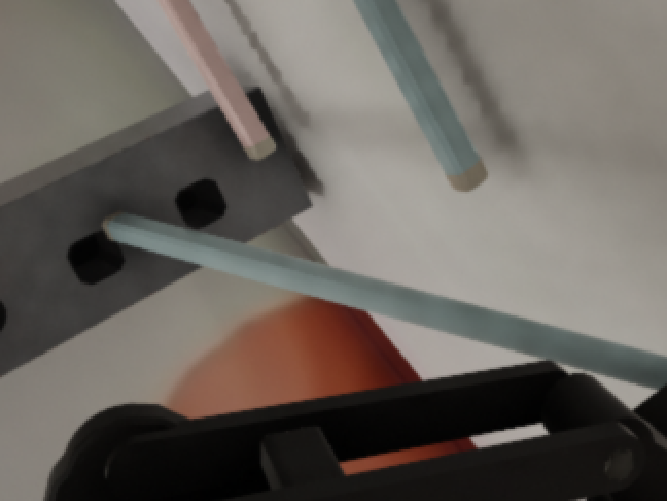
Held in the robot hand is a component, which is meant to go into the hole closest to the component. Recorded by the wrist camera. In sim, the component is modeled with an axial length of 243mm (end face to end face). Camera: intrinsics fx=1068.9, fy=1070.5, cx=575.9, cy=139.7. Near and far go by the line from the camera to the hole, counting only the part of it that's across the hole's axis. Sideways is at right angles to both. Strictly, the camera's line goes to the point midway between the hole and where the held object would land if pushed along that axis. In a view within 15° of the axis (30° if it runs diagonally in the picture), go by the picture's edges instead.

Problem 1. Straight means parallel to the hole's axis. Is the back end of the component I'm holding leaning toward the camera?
No.
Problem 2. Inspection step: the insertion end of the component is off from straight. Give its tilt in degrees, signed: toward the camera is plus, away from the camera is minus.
5°
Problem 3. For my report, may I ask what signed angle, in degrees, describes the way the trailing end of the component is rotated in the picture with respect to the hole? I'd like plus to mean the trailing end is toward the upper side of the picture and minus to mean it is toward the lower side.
+3°
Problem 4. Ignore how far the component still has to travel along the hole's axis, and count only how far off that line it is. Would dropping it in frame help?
Yes
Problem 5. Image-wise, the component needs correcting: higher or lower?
Lower
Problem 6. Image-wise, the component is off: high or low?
High
